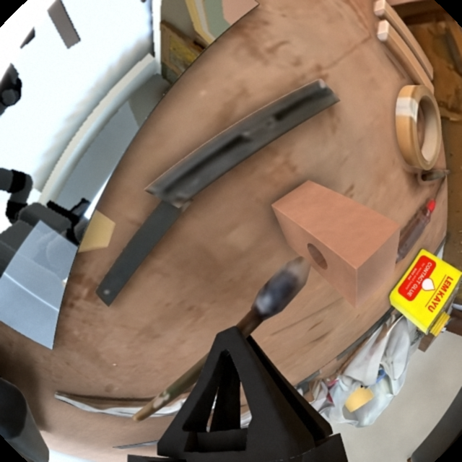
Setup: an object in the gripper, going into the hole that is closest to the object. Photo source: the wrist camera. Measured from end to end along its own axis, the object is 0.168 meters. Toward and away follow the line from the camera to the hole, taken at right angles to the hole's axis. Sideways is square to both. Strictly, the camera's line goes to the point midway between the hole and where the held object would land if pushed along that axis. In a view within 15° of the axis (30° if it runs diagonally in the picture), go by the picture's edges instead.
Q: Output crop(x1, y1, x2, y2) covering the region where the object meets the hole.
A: crop(200, 210, 360, 370)
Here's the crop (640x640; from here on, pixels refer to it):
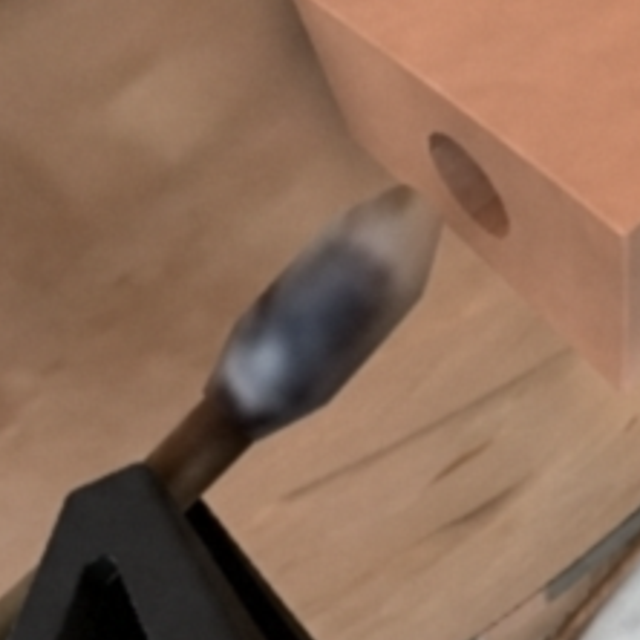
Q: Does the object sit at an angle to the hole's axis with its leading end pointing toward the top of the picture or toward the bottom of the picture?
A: Up
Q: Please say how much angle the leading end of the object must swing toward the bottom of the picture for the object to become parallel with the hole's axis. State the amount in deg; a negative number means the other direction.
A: +13
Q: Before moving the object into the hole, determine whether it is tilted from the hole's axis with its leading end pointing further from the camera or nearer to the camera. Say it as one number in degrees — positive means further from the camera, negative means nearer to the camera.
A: 0
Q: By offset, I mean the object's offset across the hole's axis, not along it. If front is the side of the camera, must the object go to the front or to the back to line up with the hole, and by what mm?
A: To the back, 2.4 mm.
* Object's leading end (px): [421, 203]
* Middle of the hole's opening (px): [468, 185]
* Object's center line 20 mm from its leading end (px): [332, 307]
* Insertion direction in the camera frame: [0.83, -0.55, 0.04]
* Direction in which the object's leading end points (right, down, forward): [0.69, -0.72, 0.12]
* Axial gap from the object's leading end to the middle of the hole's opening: 0.0081 m
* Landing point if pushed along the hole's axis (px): [463, 171]
